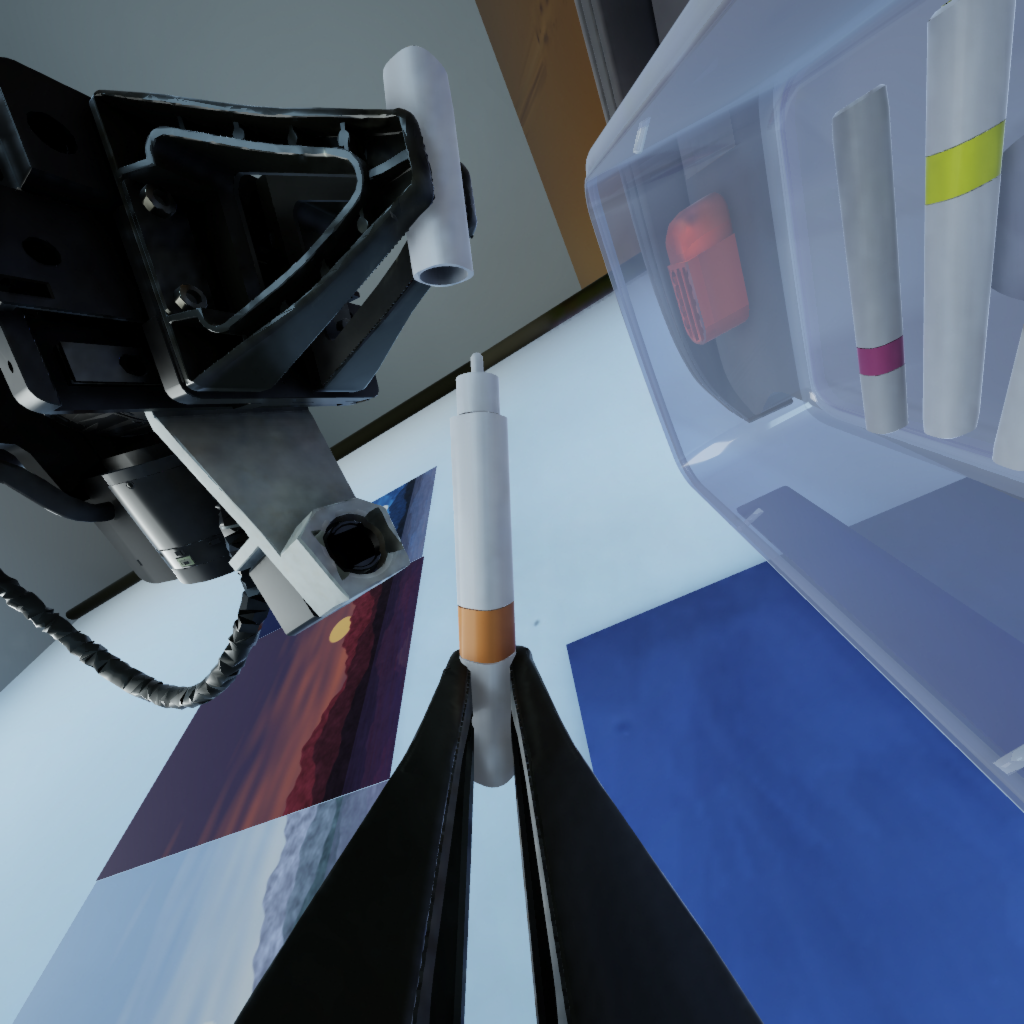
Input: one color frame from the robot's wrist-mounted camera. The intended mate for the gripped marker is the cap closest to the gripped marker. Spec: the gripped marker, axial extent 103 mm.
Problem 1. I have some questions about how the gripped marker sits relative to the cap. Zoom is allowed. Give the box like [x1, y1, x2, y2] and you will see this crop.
[290, 190, 690, 590]
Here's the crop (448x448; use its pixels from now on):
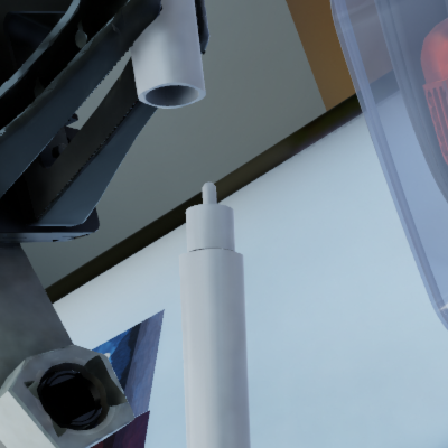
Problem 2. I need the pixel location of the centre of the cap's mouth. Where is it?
[172, 96]
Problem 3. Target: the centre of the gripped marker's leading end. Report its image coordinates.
[208, 182]
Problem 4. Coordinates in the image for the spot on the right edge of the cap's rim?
[199, 93]
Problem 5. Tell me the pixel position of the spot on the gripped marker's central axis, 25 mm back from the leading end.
[213, 299]
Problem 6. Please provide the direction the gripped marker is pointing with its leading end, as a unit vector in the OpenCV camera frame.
[-0.04, -1.00, -0.03]
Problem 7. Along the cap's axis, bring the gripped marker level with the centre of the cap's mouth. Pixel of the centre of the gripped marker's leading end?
[197, 91]
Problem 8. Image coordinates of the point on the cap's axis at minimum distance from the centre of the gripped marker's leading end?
[185, 186]
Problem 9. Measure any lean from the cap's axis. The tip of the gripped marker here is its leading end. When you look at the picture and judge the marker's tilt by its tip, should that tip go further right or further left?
The tip should go further left.
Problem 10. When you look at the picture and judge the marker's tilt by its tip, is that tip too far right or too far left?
The tip is too far right.
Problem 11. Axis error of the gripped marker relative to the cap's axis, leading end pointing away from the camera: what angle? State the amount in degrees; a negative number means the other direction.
12.4
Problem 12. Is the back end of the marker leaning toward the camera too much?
Yes
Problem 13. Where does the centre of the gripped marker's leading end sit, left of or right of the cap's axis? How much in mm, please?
5.2 mm right
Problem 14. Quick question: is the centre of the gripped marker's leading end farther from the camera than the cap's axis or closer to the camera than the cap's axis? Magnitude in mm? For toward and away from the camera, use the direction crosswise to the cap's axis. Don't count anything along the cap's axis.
1.3 mm closer
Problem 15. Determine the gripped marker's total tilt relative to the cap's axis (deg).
13.5
